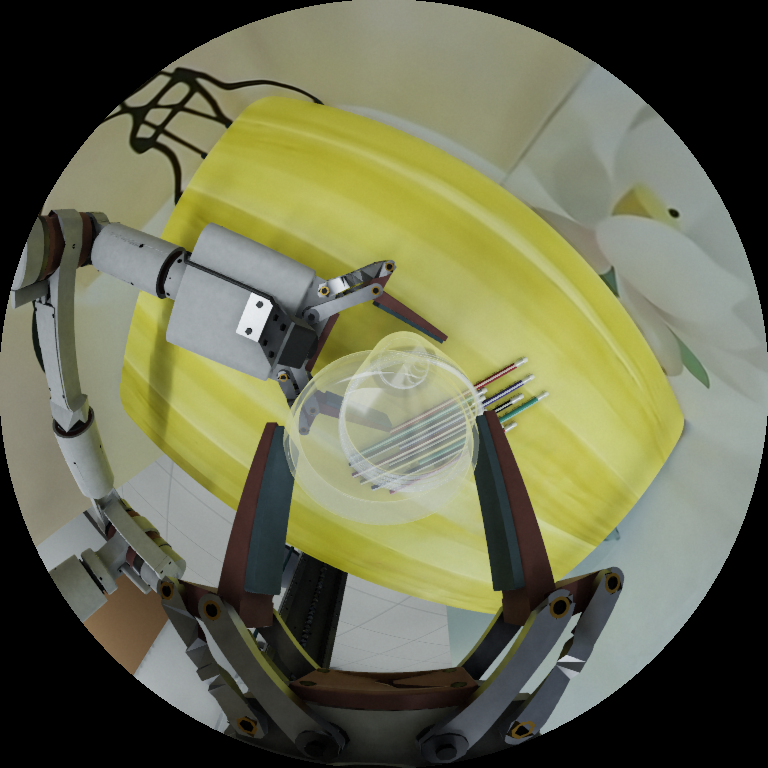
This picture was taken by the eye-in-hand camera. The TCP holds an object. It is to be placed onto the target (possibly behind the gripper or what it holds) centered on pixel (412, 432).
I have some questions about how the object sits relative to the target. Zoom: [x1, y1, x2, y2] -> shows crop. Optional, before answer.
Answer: [230, 230, 540, 540]
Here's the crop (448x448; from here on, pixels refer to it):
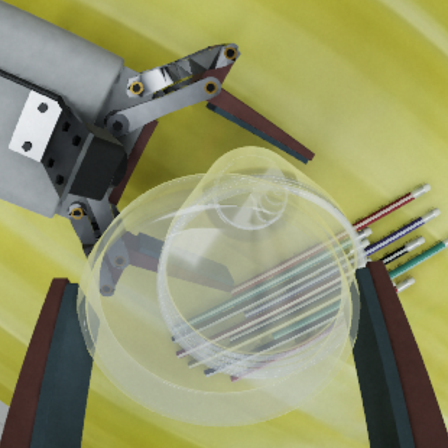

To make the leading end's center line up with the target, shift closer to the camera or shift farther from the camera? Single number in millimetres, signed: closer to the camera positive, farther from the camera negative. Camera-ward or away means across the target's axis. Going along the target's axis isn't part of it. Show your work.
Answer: Leading end at (219, 302), target at (264, 293)
Gap along the axis ≈ 11.2 mm
Pushed straight on, it lands at (221, 286)
Its miss has a component of 6.9 px closer to the camera
Scale that way ≈ 3.02 px/mm
Offset = 6.9 / 3.02 = 2.3 mm
So: -2.3

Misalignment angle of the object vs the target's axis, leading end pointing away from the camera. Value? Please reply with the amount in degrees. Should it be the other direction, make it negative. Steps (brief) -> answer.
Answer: If it were straight, the object would be seen about 26° from end-on
It's seen about 31° from end-on
Its back end leans 31 - 26 = 5° farther from the camera, so its leading end points closer to the camera
So: -5

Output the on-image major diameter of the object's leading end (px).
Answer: 256

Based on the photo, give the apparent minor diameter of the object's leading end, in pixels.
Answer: 222

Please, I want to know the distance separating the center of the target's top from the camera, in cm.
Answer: 11.7 cm

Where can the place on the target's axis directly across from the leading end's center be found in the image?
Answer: (266, 310)

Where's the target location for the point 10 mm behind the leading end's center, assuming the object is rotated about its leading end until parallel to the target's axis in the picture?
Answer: (216, 320)
